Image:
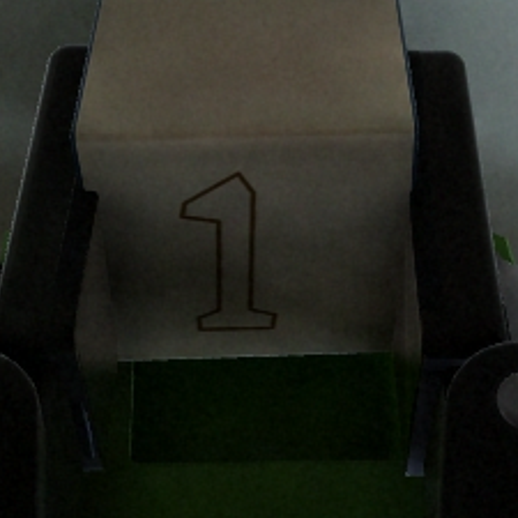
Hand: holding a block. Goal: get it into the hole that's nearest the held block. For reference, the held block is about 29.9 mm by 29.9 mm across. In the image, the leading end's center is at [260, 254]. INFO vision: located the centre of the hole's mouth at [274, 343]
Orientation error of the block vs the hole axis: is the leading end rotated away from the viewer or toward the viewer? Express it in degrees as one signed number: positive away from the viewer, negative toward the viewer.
1
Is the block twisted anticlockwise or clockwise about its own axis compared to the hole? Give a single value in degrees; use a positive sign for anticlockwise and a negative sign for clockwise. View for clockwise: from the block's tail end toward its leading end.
-3
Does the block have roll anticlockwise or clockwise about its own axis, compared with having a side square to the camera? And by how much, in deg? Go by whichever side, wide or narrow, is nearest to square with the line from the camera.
3° clockwise
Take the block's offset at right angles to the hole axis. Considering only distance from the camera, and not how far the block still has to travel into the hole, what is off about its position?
It is too far from the camera
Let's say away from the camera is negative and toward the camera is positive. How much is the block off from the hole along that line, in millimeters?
-4.2 mm
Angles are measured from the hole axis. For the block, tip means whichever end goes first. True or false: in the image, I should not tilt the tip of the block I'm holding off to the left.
False
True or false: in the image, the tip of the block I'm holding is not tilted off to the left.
True
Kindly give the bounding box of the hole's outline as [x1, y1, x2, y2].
[128, 244, 432, 463]
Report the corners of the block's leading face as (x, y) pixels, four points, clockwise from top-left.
[136, 169], [385, 161], [407, 355], [110, 365]
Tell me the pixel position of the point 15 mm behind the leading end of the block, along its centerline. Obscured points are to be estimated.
[254, 150]
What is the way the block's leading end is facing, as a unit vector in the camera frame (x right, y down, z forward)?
[0.00, 0.78, 0.63]
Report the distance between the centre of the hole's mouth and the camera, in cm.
13.5 cm
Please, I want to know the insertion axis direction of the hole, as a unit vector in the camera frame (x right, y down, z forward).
[-0.12, 0.78, 0.61]
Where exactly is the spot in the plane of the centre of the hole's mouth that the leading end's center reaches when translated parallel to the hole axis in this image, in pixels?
[253, 313]
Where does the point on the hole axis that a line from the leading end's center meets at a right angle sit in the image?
[282, 284]
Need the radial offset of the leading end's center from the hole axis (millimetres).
5.0
